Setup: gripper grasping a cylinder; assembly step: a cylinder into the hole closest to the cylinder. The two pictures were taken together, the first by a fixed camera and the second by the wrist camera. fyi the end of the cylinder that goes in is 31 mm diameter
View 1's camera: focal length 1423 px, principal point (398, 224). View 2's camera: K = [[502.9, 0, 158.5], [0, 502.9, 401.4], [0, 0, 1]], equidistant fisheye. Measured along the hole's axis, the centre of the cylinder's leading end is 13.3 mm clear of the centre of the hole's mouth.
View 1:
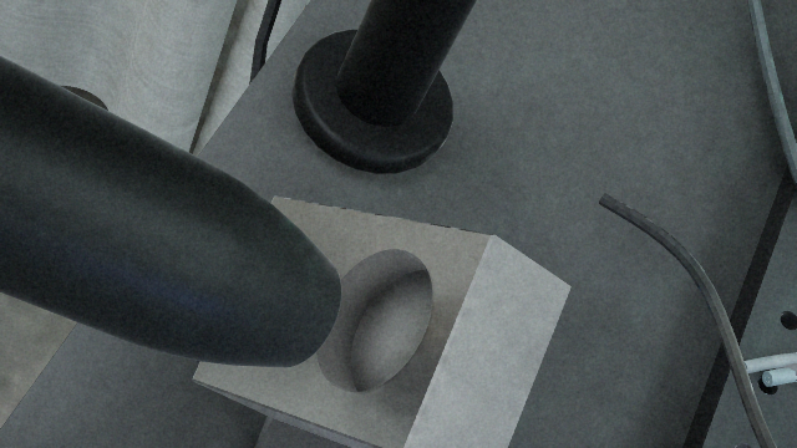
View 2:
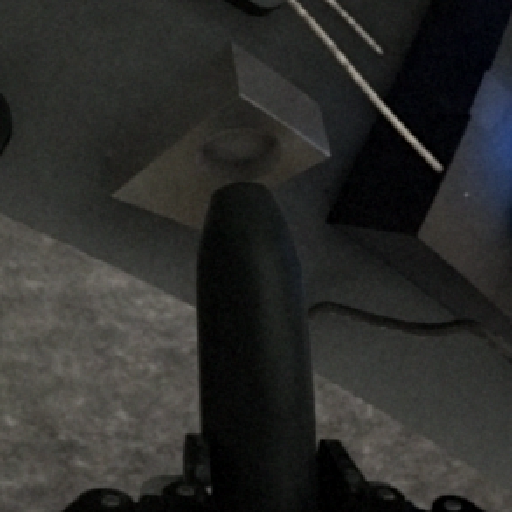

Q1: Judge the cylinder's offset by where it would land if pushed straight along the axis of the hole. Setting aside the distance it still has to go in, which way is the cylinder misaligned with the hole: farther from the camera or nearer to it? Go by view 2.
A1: Farther
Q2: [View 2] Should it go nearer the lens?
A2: Yes
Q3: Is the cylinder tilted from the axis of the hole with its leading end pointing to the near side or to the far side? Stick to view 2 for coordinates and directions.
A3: near side
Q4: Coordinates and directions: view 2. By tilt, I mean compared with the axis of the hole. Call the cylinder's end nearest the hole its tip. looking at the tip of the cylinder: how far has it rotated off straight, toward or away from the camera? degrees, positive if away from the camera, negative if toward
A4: -4°
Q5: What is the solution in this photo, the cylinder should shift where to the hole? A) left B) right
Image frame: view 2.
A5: B
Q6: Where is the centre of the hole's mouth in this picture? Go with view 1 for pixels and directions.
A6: (372, 319)
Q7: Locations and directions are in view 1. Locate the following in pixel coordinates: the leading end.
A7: (305, 313)
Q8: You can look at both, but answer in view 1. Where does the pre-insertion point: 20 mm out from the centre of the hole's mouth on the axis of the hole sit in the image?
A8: (309, 284)
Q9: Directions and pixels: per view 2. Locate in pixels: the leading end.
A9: (241, 195)
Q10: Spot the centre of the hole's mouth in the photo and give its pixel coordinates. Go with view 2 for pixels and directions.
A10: (239, 156)
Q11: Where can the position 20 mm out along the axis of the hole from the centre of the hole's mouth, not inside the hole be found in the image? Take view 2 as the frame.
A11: (244, 199)
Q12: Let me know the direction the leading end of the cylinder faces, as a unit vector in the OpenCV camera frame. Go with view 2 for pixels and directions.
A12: [-0.03, -0.99, 0.12]
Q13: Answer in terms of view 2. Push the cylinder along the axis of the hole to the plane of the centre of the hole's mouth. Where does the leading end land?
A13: (238, 168)
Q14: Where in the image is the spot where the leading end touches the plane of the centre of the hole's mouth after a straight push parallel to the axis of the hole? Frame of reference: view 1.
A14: (347, 336)
